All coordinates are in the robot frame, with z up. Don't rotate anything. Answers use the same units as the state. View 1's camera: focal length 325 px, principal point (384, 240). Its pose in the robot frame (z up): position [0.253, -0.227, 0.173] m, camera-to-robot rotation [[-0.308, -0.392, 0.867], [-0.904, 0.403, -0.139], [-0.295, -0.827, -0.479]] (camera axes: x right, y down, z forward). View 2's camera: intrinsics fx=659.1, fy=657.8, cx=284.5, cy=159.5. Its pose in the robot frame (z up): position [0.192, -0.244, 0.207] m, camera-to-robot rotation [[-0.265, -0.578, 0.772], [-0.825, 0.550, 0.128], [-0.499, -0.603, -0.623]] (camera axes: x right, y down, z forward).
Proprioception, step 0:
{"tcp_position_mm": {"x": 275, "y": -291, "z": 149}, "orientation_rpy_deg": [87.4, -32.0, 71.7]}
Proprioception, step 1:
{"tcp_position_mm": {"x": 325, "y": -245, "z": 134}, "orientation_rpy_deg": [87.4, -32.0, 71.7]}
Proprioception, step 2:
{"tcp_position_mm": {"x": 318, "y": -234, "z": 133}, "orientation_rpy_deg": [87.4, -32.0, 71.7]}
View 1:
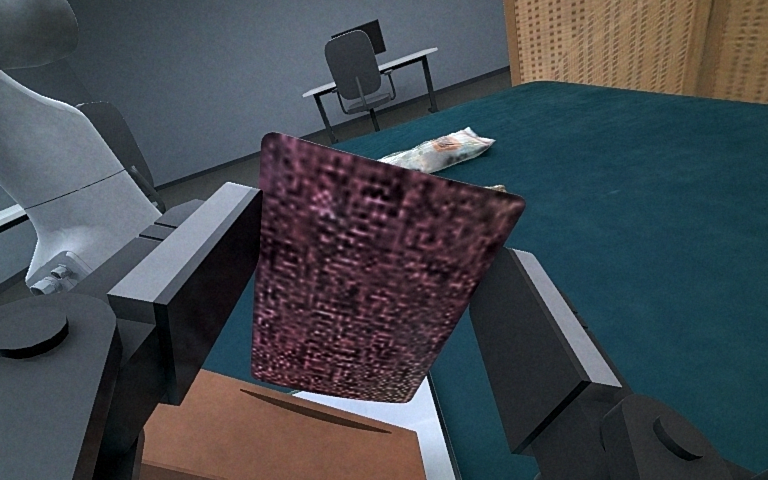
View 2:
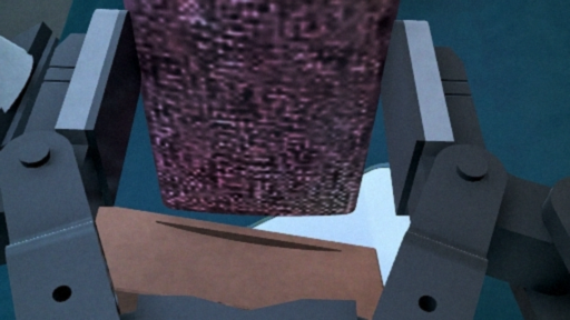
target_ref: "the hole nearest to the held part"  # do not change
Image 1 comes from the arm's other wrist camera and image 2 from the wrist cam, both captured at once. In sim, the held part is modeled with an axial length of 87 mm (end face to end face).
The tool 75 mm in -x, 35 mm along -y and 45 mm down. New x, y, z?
{"x": 243, "y": -269, "z": 88}
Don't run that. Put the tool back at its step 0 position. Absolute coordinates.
{"x": 275, "y": -291, "z": 149}
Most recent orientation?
[87.4, -32.0, 71.7]
